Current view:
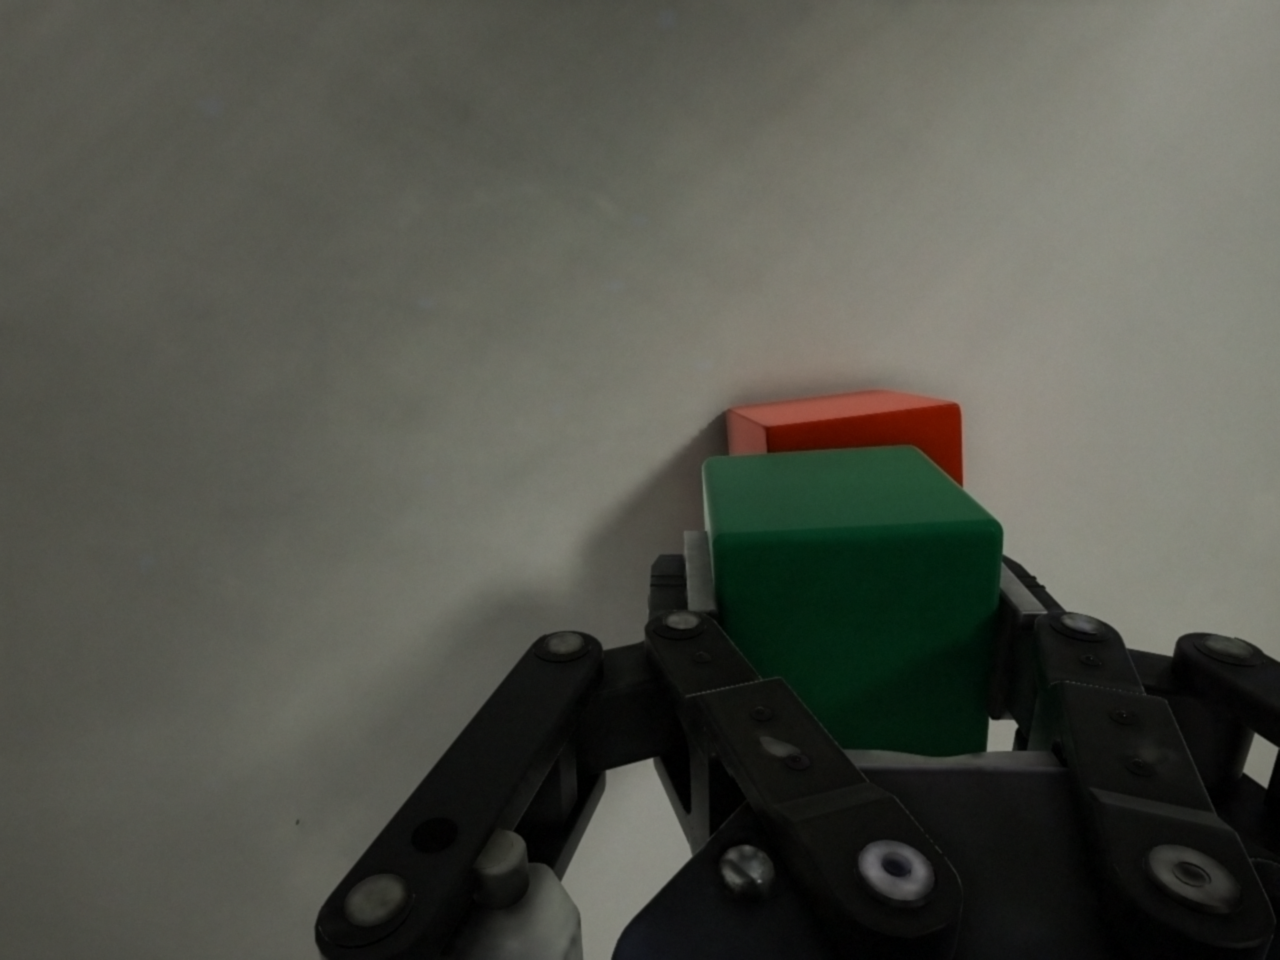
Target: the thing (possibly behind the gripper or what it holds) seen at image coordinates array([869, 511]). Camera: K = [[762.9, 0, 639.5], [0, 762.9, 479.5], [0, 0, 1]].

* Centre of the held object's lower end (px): [808, 549]
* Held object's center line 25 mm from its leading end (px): [828, 597]
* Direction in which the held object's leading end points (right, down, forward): [0.05, -0.31, 0.95]
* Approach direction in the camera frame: [-0.08, -0.19, 0.98]
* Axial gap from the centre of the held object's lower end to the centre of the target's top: 6.0 mm
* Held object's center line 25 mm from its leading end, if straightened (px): [844, 583]
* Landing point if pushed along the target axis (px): [801, 542]
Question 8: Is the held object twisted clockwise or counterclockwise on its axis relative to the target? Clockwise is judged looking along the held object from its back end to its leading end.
Clockwise
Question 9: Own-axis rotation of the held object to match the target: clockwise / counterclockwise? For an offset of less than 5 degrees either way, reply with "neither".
neither
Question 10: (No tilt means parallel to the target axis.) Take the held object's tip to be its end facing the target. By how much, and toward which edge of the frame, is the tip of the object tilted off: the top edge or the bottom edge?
7° toward the top edge
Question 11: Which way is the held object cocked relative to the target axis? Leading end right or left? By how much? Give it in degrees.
7 degrees right
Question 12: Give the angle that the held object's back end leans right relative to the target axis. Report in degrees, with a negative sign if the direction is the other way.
-7
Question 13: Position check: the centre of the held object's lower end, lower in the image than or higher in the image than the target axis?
Lower
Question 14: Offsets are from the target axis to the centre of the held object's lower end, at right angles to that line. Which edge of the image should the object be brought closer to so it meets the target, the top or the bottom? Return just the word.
top
